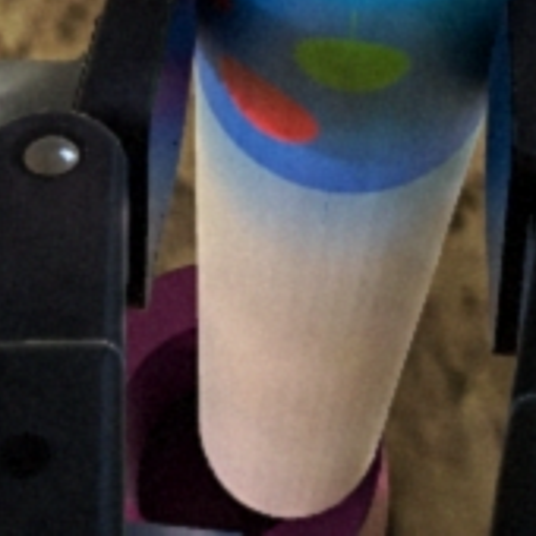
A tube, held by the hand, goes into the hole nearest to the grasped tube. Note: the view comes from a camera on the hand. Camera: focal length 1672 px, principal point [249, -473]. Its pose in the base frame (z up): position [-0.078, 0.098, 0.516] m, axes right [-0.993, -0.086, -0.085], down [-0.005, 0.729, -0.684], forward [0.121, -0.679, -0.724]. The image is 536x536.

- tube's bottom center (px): [289, 416]
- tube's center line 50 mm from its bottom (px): [295, 343]
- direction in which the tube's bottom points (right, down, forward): [0.00, 0.65, 0.76]
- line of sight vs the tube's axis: 13°
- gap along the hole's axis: 8.2 mm
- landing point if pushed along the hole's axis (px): [292, 429]
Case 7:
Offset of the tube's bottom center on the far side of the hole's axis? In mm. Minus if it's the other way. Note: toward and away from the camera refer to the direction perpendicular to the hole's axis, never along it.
-4.4
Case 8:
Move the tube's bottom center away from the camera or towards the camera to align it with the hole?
away
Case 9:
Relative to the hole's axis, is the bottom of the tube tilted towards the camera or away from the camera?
away
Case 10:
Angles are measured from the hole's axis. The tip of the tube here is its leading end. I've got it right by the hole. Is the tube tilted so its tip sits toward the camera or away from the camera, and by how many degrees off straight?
Tip away from the camera, 4°
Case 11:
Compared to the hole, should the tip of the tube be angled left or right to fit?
Right.
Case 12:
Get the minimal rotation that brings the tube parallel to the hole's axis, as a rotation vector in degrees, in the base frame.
[2, 5, 0]
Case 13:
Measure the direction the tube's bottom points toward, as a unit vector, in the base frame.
[0.09, -0.04, -0.99]
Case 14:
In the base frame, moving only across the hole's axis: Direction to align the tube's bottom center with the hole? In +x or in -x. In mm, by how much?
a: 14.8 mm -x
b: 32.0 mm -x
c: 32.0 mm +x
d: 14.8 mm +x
d
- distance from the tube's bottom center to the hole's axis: 14.8 mm
